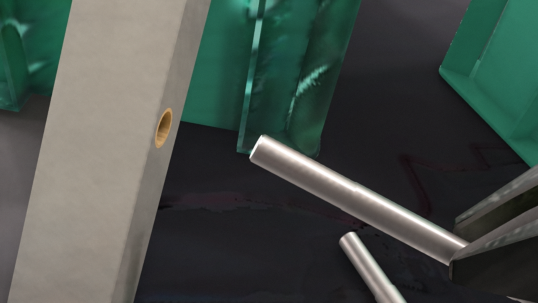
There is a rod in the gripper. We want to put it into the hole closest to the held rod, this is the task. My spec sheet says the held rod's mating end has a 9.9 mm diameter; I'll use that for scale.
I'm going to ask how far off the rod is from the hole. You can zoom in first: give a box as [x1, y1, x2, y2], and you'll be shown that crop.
[80, 3, 380, 303]
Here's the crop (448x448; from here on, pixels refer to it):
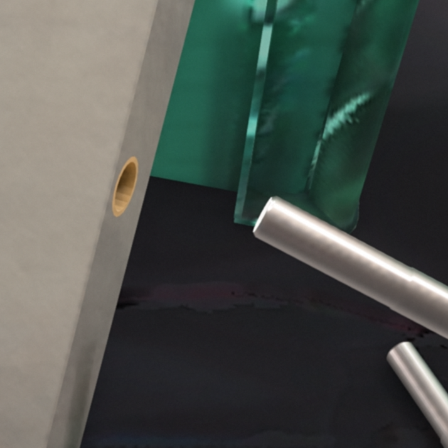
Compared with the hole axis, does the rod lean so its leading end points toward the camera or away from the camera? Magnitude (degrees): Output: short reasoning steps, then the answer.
If it were straight, the rod would be seen about 83° from end-on
It's seen about 95° from end-on
Its back end leans 95 - 83 = 12° away from the camera, so its leading end points toward the camera
=> Toward, 12°
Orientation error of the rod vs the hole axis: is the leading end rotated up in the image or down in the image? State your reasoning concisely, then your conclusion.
Leading end at (262, 214)
30 mm back along its center line: (381, 277)
If it were straight, that would be at (395, 255)
The difference has a component of 26.0 px down in the image
At about 4.61 px/mm, that's 26.0 / 4.61 = 5.6 mm
Its back end leans asin(5.6 / 30) = 11° that way, so its leading end points up in the image
=> Up
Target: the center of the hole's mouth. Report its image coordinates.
(125, 186)
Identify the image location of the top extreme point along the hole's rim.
(133, 161)
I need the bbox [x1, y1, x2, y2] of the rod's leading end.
[251, 194, 272, 234]
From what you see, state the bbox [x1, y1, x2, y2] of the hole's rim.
[114, 161, 135, 211]
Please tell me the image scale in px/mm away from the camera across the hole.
1.4
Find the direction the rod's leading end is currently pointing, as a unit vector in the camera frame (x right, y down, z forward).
[-0.88, -0.46, -0.12]
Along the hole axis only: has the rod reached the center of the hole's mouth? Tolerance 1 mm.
No
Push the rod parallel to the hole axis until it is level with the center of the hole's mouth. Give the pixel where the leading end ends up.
(128, 173)
